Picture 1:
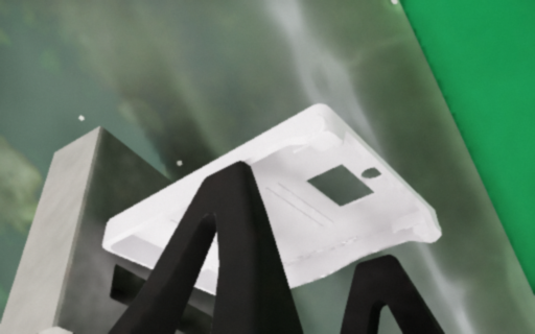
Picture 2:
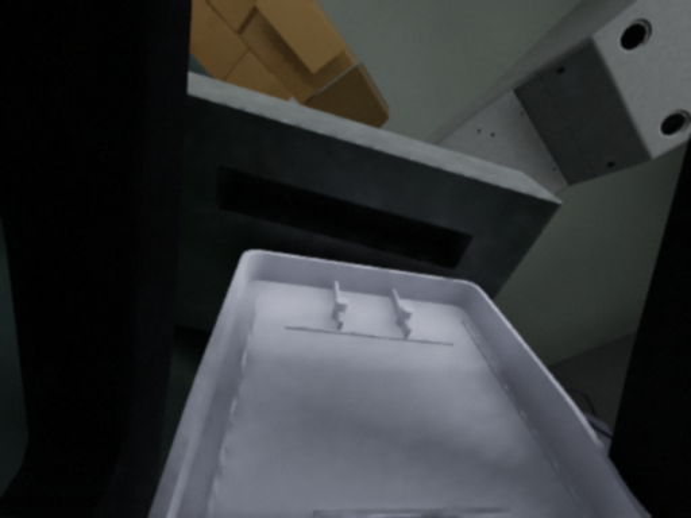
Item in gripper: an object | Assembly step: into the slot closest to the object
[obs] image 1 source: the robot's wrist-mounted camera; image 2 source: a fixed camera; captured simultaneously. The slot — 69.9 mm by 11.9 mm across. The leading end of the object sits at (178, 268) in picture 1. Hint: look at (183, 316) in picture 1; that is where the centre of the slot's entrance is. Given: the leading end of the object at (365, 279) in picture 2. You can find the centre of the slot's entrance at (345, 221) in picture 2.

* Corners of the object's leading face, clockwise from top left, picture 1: (105, 222), (238, 283), (238, 305), (99, 248)
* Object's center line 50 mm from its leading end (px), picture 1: (286, 222)
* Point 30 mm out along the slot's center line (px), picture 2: (336, 291)
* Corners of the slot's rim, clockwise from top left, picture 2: (217, 165), (474, 235), (454, 269), (215, 207)
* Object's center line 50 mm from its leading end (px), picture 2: (417, 467)
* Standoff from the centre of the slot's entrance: 0.0050 m
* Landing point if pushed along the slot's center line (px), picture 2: (365, 269)
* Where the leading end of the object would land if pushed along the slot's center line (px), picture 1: (167, 272)

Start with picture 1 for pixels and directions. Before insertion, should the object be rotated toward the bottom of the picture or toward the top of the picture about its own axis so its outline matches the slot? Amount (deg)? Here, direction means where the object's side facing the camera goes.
Up, 2 deg

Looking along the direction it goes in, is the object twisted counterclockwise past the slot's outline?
Yes.

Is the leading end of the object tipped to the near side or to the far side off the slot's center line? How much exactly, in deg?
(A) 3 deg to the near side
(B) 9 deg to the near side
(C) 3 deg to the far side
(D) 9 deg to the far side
D

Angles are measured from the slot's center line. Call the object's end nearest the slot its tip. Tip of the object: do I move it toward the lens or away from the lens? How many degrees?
Toward the lens, 9°

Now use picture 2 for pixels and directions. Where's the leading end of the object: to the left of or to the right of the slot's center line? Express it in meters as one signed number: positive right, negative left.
0.0064
